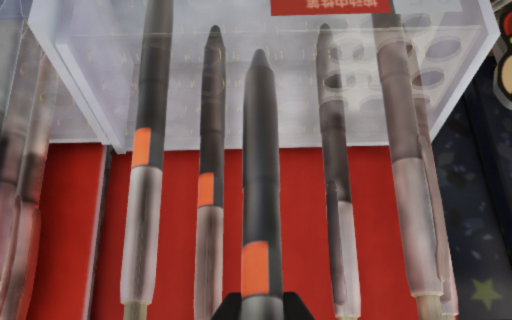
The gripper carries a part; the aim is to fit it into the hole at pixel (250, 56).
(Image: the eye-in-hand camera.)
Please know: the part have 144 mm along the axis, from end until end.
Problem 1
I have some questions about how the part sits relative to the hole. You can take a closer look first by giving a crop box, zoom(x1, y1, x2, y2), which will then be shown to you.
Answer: zoom(180, 0, 350, 170)
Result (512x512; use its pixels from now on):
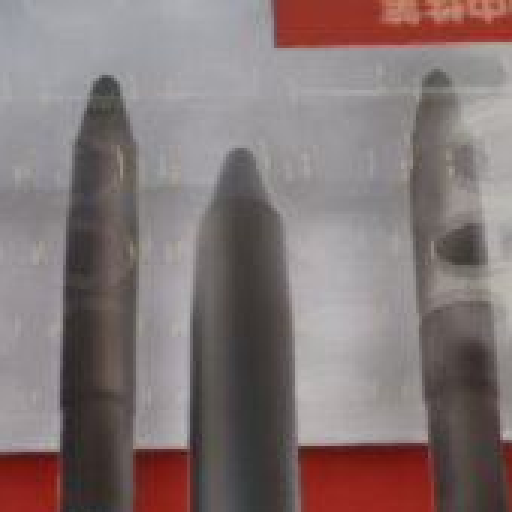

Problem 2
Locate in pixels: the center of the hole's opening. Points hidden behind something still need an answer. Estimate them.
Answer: [213, 168]

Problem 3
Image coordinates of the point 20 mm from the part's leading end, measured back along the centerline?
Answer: [241, 276]

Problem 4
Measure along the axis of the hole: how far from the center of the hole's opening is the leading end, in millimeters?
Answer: 2.6 mm

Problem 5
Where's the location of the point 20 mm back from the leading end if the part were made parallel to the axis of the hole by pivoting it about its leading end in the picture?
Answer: [244, 297]

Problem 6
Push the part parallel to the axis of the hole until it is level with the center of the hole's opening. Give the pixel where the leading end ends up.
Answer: [239, 138]

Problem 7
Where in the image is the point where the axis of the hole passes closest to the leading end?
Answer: [213, 185]

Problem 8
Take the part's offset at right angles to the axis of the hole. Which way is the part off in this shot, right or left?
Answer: It's off to the right.

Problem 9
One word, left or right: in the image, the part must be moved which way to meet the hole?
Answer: left

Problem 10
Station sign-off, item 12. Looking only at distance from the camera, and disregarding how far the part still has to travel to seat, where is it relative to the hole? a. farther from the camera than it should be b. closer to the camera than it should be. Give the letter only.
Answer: b

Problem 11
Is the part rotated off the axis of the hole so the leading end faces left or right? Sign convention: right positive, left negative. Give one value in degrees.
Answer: +1.0

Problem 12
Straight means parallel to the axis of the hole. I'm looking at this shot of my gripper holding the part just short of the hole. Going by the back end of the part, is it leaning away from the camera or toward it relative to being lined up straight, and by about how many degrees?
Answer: Toward the camera, 9.6°

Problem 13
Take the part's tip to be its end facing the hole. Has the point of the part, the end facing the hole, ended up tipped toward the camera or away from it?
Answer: Away from it
